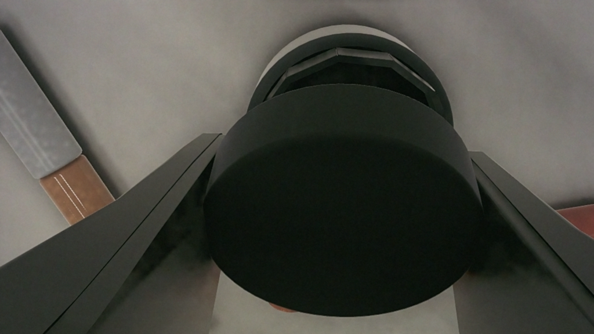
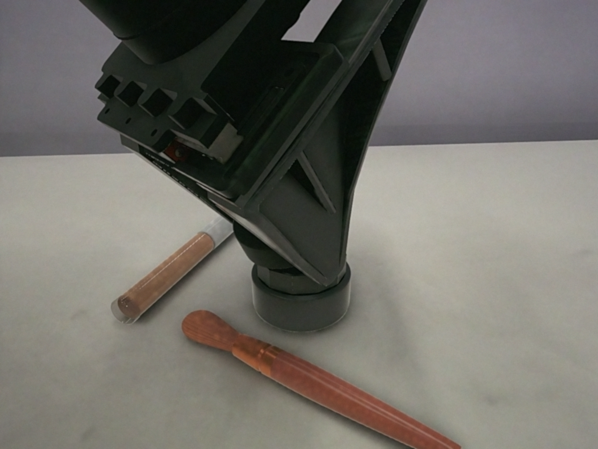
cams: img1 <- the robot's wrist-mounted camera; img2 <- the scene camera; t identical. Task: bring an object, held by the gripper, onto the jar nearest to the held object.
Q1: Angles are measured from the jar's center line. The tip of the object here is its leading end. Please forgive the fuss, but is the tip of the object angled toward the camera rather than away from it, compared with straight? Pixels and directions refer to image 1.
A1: Yes

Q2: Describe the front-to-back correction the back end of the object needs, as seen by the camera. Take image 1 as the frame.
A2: Leaning toward the camera

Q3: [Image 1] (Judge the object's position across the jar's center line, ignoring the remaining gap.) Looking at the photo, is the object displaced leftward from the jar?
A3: Yes

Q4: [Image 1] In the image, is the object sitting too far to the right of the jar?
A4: No

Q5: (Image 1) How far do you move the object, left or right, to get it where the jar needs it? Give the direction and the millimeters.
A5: 3.1 mm right

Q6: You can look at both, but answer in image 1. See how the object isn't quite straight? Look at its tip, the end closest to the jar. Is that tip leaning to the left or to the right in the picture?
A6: Right

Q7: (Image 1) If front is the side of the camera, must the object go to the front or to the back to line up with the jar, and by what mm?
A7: To the front, 1.7 mm.
